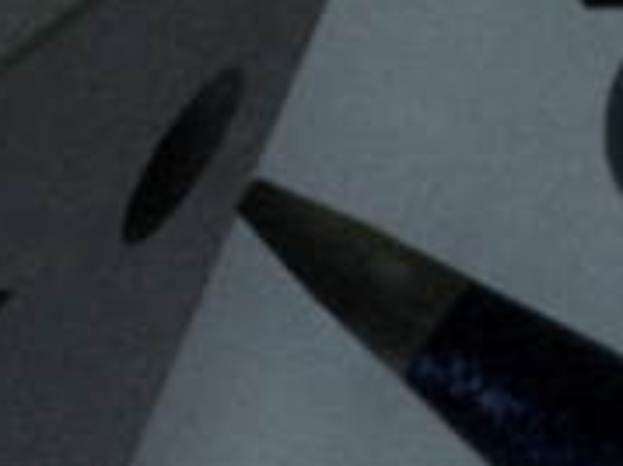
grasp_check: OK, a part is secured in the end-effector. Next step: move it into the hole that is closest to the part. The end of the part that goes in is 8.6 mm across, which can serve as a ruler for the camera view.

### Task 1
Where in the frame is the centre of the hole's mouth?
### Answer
(183, 155)
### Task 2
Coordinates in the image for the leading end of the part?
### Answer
(246, 193)
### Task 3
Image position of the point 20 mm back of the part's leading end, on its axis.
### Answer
(516, 386)
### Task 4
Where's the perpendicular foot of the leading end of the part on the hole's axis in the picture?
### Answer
(244, 194)
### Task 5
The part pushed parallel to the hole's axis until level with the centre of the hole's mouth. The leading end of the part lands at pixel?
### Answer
(185, 154)
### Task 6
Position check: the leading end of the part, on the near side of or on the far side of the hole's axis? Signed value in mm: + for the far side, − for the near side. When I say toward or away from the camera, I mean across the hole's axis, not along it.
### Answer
0.3
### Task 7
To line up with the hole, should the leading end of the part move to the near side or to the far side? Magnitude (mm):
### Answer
near side, 0.3 mm
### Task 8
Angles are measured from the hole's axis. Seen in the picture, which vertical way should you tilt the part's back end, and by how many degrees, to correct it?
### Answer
Up, 3°
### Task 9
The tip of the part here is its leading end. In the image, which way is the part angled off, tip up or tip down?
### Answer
Tip up
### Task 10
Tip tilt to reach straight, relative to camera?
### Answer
8° away from the camera.
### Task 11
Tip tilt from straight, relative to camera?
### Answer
8° toward the camera.
